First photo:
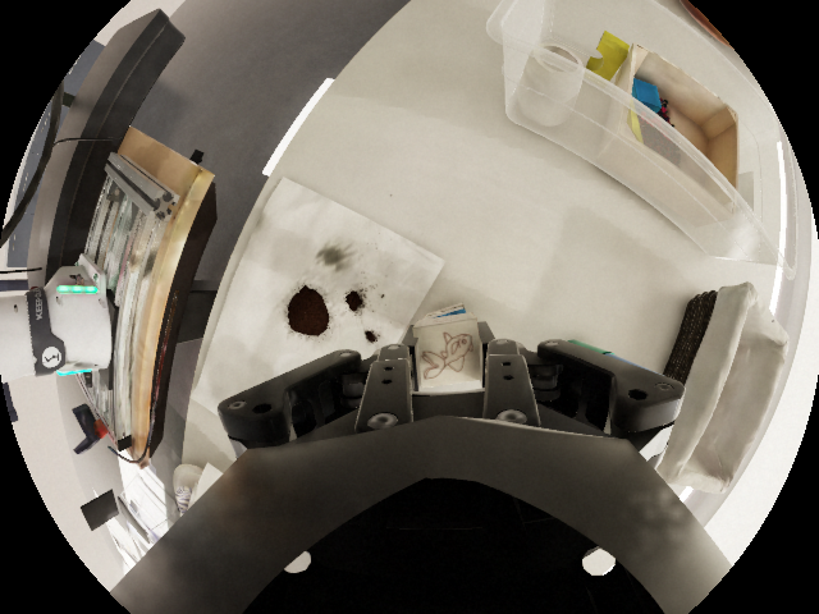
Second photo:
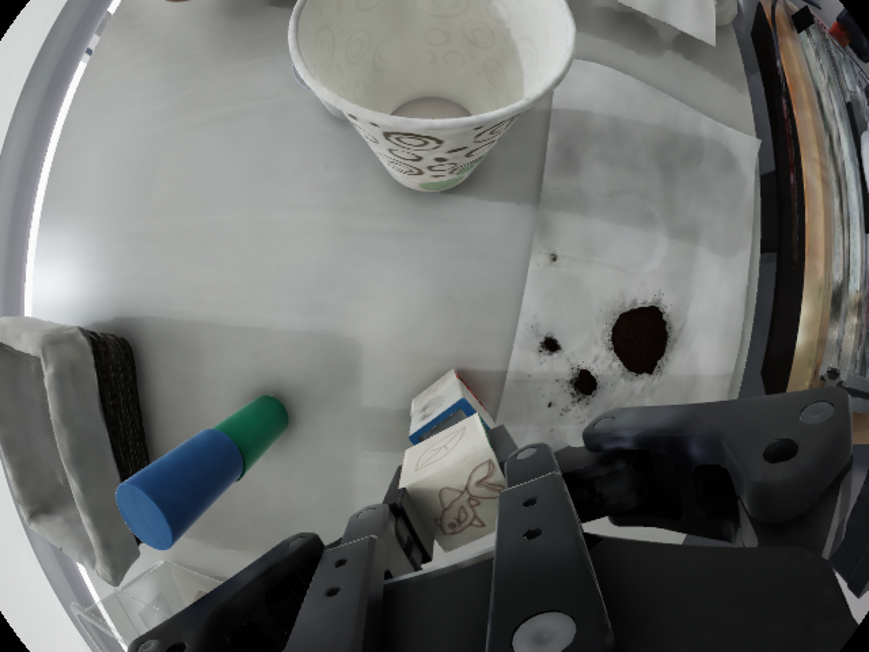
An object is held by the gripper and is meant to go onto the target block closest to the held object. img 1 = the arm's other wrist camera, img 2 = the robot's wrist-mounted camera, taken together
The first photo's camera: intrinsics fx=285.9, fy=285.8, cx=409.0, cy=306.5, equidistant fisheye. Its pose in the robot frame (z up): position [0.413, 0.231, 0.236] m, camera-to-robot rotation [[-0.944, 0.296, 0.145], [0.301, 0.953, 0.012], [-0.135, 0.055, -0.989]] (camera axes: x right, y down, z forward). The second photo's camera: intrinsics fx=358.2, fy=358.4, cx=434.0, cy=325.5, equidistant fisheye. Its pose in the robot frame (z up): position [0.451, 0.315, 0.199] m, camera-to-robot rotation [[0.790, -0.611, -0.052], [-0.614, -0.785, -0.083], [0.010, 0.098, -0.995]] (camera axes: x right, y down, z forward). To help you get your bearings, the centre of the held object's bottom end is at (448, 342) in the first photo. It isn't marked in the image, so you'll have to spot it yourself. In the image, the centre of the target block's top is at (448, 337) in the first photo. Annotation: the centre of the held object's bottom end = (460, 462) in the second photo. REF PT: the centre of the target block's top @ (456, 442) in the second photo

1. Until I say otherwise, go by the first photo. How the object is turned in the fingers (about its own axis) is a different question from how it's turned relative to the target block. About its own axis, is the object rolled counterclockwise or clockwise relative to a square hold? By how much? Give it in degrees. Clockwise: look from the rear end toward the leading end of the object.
6° counterclockwise

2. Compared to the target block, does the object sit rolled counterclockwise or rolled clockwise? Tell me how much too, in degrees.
8° clockwise

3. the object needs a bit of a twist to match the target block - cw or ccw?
ccw

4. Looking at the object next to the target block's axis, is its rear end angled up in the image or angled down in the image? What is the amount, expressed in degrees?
1° down

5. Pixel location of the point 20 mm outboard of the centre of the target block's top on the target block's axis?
(448, 343)

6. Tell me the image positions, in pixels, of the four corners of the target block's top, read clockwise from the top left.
(419, 321), (465, 307), (478, 352), (432, 365)

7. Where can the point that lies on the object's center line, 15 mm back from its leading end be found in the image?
(449, 347)

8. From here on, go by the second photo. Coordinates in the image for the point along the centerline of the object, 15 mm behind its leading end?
(463, 481)

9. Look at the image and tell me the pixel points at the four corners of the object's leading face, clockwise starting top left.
(405, 449), (477, 411), (512, 473), (444, 506)

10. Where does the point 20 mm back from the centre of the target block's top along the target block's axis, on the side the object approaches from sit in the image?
(460, 464)

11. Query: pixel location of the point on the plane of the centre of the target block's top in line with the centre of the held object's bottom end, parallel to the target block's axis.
(456, 443)

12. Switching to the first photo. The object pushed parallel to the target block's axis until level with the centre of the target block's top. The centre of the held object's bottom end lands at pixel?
(448, 336)
